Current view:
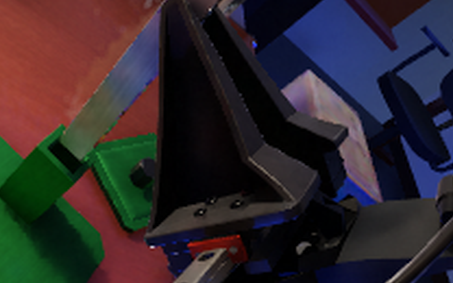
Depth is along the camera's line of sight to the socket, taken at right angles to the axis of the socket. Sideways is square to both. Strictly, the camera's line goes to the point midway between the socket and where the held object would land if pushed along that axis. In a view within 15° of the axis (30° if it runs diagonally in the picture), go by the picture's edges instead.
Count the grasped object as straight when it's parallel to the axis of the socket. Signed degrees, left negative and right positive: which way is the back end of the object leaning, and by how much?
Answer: -4°
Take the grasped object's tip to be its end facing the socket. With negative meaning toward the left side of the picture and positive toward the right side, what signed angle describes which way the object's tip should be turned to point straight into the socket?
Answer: -4°
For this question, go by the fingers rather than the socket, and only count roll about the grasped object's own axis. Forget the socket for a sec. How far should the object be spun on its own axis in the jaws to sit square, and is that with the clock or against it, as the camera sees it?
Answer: 10 degrees with the clock
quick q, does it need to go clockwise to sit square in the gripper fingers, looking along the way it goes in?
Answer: yes
